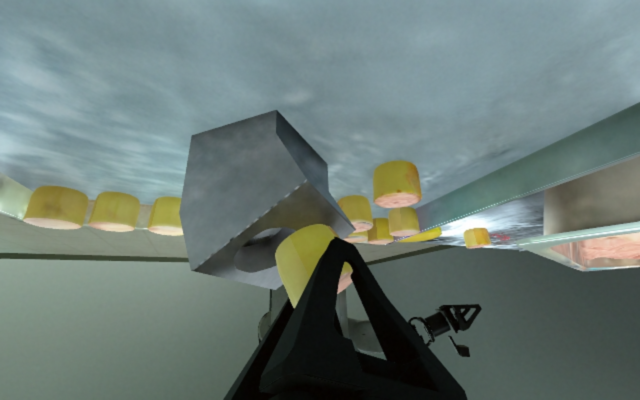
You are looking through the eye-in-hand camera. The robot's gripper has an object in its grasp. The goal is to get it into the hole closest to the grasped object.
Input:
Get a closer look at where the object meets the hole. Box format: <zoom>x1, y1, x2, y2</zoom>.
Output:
<zoom>210, 120, 430, 340</zoom>
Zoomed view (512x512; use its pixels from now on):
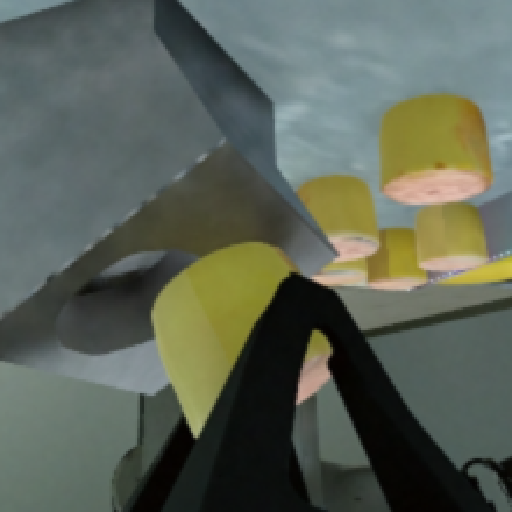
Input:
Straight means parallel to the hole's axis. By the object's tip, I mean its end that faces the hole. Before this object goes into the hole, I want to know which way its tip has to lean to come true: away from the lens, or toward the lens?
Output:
Away from the lens
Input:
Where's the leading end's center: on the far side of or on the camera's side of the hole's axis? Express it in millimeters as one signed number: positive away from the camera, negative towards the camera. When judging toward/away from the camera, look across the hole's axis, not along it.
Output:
-0.8
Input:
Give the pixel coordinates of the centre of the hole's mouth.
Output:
(134, 305)
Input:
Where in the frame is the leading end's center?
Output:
(214, 279)
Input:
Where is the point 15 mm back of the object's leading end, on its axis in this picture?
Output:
(241, 332)
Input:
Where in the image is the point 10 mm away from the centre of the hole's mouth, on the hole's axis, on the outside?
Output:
(148, 338)
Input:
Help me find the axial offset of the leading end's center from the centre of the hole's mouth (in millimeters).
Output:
4.2 mm
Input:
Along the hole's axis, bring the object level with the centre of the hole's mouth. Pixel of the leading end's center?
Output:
(207, 266)
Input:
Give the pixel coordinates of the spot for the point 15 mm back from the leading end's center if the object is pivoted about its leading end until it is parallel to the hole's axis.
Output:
(241, 329)
